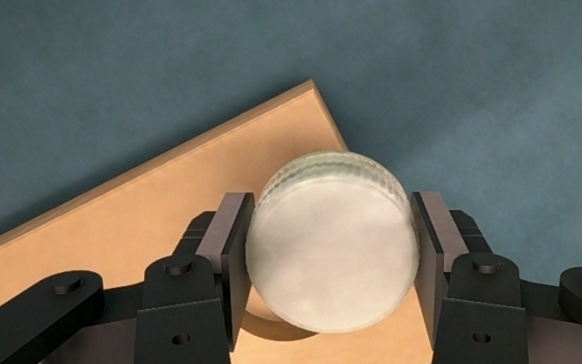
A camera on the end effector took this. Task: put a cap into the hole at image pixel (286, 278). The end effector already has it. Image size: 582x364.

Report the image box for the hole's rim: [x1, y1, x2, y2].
[214, 211, 357, 341]
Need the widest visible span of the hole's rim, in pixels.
143
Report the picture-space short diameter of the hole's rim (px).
129
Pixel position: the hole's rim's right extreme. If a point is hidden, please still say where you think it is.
(357,273)
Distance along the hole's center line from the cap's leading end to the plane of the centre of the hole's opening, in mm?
23.8 mm
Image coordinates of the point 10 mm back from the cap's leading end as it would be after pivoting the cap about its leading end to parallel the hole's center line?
(336,242)
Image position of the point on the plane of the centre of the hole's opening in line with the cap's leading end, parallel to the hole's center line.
(328,193)
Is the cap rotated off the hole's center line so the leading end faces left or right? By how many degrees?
5° right
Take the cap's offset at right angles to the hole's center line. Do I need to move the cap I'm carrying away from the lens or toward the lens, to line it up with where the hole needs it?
I need to move it away from the lens.
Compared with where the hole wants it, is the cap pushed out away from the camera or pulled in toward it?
Pulled in
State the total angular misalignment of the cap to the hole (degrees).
5
